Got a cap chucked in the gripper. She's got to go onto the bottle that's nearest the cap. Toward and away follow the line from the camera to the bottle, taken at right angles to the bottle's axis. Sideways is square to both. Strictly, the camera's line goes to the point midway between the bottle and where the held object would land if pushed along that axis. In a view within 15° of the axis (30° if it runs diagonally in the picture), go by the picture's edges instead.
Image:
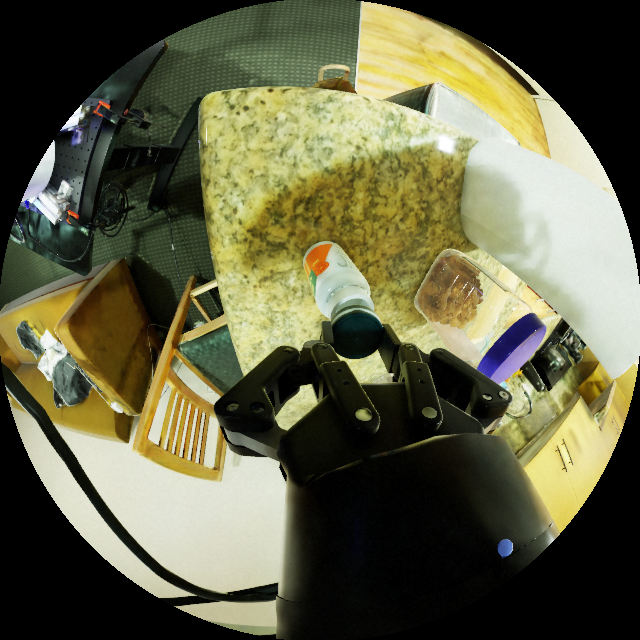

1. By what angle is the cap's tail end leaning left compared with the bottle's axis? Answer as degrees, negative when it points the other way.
6
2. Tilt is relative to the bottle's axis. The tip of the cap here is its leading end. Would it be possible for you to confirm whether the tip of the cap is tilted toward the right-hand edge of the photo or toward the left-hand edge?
It is tilted toward the right-hand edge.
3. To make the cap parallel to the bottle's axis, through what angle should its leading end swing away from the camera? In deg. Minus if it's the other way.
-15
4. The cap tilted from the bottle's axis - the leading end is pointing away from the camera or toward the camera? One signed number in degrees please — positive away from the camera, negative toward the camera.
15
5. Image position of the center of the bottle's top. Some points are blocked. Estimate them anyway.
[352, 314]
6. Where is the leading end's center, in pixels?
[354, 328]
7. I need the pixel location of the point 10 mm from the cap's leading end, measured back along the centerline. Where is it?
[356, 335]
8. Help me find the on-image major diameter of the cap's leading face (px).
52 px
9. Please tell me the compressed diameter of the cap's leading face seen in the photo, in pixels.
44 px
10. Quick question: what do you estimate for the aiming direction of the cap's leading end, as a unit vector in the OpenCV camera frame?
[0.01, -0.50, 0.87]
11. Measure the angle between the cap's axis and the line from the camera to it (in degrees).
33°
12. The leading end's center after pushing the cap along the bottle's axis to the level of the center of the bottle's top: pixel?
[348, 315]
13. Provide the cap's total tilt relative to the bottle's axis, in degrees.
17°
